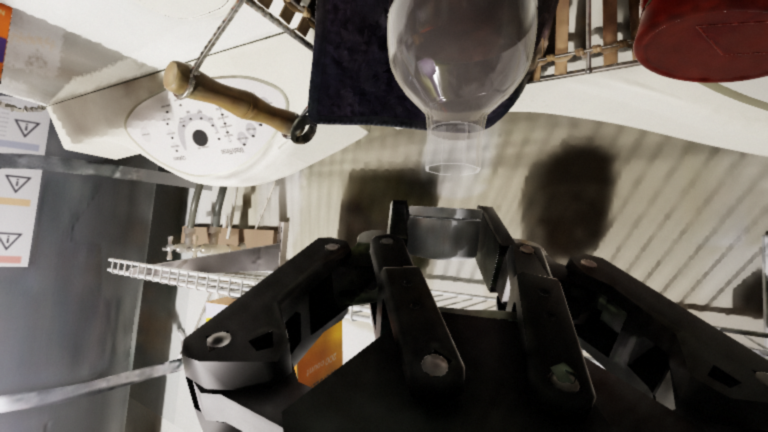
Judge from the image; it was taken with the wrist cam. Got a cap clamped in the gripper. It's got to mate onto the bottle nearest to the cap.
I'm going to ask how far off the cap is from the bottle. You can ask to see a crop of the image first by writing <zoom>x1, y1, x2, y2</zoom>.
<zoom>360, 120, 540, 300</zoom>
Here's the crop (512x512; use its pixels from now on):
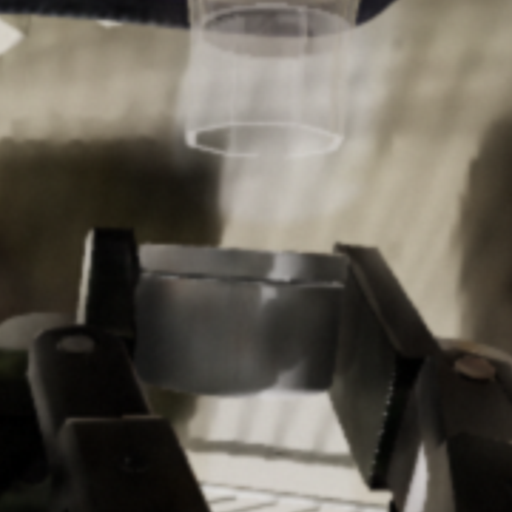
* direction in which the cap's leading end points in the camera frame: [0.05, -1.00, -0.04]

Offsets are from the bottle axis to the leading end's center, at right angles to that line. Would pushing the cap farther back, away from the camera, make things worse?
No
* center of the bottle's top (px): (262, 141)

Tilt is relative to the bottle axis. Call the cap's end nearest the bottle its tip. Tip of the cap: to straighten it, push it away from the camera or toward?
Away

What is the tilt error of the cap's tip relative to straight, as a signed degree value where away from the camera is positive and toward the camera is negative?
-7.4°
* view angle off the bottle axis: 76.9°
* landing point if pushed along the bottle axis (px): (249, 123)
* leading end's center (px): (242, 249)

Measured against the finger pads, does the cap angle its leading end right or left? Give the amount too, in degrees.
left, 1.0°
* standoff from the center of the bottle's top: 19.3 mm
